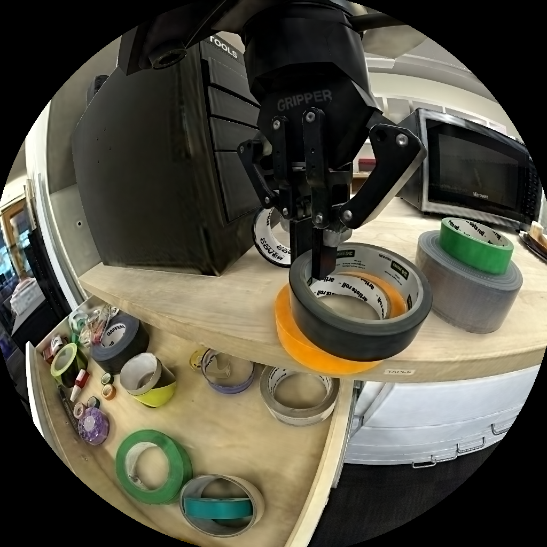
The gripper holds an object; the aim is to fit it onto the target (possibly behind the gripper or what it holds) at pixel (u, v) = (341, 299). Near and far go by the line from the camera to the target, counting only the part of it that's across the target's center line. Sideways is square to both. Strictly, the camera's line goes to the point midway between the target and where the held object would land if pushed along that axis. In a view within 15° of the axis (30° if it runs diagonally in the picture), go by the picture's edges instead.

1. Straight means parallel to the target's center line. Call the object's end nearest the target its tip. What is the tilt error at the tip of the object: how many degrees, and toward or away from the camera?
3° away from the camera

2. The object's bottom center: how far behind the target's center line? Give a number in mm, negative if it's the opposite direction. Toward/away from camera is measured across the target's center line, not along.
-14.2

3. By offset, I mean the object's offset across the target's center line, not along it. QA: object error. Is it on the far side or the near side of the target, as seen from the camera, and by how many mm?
Near side, 14.2 mm

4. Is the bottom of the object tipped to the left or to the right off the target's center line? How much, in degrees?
4° left

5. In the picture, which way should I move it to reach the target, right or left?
left

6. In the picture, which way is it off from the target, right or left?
right
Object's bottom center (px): (357, 302)
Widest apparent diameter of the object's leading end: 131 px
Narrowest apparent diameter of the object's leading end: 94 px
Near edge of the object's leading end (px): (350, 361)
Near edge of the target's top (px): (330, 353)
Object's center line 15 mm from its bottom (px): (361, 285)
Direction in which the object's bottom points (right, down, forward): [0.09, 0.83, 0.56]
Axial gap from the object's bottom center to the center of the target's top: 9.3 mm
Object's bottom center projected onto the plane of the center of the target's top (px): (355, 312)
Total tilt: 5°
